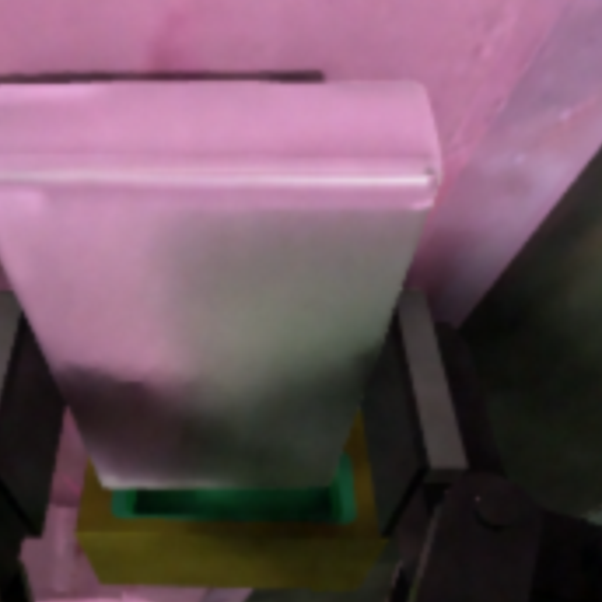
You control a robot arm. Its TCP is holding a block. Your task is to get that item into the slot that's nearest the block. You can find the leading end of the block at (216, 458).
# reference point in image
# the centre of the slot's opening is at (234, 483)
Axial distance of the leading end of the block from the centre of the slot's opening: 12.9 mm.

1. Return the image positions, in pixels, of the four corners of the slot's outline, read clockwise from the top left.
(131, 450), (337, 454), (343, 519), (123, 514)
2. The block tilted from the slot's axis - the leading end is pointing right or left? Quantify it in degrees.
1 deg right
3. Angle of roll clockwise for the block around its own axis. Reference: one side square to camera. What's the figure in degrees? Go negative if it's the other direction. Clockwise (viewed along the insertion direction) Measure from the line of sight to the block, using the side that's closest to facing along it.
3
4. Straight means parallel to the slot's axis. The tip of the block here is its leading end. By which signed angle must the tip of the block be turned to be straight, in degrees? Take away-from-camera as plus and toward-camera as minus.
-4°
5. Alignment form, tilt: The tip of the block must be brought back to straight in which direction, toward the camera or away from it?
The tip must be brought back 4° toward the camera.
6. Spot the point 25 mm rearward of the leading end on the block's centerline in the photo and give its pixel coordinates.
(214, 398)
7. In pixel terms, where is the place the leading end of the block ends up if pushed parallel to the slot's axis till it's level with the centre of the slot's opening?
(216, 485)
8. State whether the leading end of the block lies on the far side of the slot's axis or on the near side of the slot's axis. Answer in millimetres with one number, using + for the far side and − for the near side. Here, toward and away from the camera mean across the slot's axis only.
-0.6
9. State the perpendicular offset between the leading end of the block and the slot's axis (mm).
4.7
